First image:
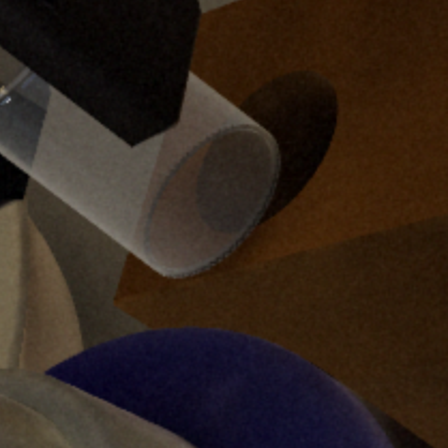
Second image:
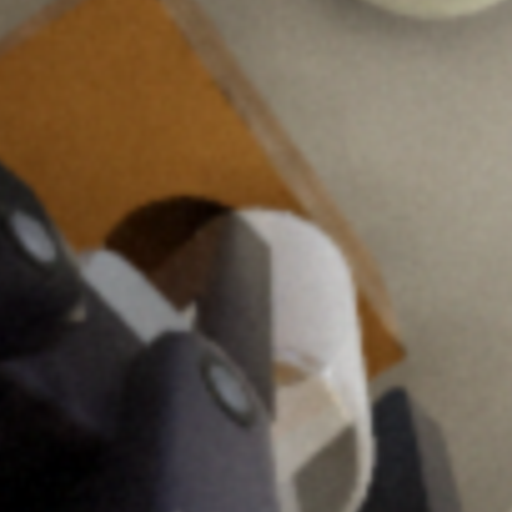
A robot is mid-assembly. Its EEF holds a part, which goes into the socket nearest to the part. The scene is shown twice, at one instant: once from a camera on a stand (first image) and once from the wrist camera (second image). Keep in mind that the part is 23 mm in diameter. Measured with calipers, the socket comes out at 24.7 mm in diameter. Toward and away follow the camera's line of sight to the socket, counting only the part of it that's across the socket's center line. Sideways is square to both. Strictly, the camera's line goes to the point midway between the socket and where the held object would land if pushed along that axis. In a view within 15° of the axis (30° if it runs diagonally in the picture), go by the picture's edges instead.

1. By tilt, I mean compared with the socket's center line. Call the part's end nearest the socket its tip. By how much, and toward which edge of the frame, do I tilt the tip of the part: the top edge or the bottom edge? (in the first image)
2° toward the top edge

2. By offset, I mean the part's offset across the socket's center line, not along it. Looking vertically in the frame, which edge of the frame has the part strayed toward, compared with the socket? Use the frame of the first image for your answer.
The bottom edge
